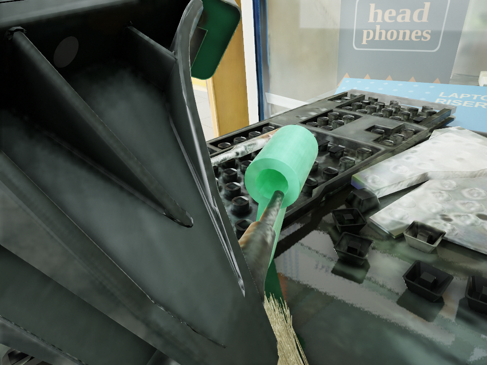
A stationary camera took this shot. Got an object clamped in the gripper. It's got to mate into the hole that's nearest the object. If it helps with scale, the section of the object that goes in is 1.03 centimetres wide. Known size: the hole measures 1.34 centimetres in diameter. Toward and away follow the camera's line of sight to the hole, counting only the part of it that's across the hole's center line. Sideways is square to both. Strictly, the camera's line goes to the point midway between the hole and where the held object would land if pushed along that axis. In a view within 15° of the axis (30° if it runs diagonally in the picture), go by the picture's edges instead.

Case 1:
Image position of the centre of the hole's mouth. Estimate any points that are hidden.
(271, 184)
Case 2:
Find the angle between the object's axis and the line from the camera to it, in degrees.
35
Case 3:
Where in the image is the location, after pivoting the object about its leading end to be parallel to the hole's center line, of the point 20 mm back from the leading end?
(261, 225)
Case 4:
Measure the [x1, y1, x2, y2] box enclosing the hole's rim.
[254, 168, 288, 199]
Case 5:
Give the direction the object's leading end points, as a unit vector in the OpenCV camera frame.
[0.32, -0.49, 0.81]
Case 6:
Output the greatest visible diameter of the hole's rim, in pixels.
35
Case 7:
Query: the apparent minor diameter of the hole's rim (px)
29
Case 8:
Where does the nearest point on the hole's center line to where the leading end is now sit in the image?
(269, 188)
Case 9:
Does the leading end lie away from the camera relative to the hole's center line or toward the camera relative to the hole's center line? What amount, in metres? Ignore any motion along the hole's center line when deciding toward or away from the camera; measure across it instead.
0.0006 m away
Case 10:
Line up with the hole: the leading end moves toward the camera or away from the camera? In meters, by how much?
0.0006 m toward
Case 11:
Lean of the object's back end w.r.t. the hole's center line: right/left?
right
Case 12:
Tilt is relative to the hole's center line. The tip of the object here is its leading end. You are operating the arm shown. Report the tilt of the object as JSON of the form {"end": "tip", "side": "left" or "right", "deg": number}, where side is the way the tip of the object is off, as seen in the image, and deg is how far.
{"end": "tip", "side": "left", "deg": 3}
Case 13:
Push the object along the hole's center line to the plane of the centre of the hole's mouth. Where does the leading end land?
(280, 191)
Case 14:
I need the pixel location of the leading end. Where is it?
(278, 195)
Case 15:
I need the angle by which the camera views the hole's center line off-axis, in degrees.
34
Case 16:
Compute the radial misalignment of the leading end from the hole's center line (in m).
0.0045
